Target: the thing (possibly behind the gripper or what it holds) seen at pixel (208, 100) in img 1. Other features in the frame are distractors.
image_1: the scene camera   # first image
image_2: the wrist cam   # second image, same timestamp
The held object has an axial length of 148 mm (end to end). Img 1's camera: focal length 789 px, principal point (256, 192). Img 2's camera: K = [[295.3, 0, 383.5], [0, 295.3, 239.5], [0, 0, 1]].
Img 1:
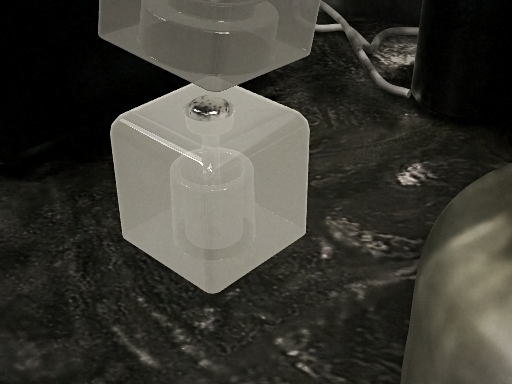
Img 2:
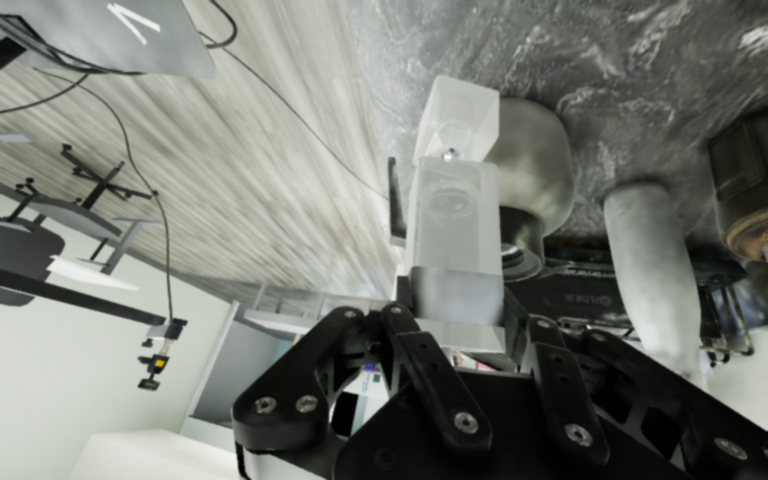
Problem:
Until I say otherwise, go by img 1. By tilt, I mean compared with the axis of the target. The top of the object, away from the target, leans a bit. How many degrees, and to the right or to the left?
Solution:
8.5° to the right

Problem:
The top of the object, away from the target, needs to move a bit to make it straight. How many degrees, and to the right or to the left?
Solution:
8.5° to the left

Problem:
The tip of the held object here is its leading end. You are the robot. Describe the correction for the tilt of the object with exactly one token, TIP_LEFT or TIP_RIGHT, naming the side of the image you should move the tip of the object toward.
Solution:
TIP_RIGHT
